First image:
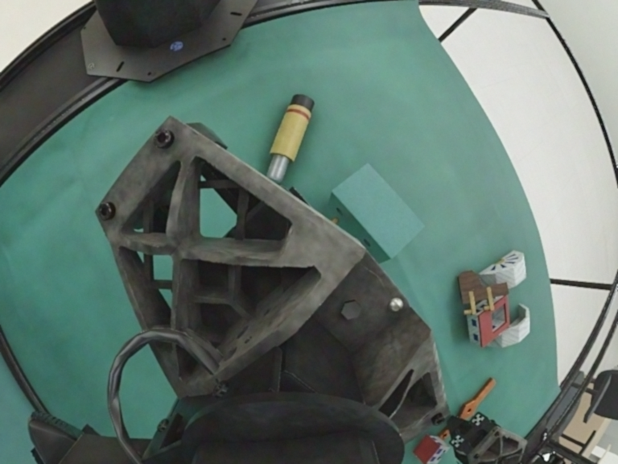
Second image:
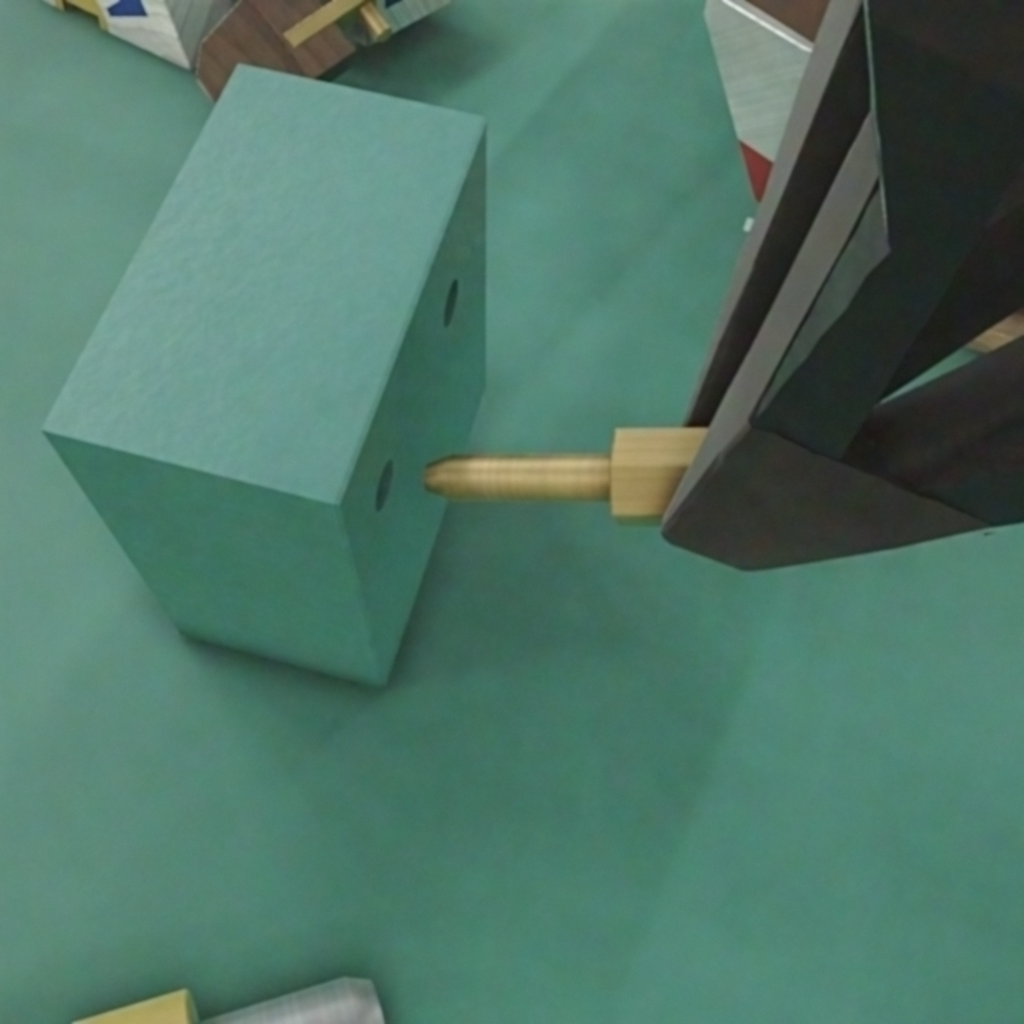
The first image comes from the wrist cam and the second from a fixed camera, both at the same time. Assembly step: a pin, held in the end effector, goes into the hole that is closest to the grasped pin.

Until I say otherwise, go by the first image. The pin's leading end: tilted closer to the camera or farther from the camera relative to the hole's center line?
Farther

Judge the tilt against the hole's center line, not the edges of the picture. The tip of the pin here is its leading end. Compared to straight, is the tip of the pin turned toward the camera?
No

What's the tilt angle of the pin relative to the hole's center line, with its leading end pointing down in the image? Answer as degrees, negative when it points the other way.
-6
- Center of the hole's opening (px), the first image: [339, 211]
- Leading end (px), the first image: [337, 218]
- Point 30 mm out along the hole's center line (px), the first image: [307, 237]
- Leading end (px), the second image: [427, 477]
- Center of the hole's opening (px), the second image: [384, 485]
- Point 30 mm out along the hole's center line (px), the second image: [613, 543]
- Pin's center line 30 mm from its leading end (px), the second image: [660, 478]
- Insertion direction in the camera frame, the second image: [-0.97, -0.24, 0.10]
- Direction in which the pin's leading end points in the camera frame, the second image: [-0.97, -0.01, 0.24]
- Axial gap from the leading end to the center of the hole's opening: 0.5 cm
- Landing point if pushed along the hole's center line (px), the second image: [391, 468]
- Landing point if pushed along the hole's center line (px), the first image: [342, 214]

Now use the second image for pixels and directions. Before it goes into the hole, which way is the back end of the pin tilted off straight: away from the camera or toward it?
The back end is tilted 9° toward the camera.

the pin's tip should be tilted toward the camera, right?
yes
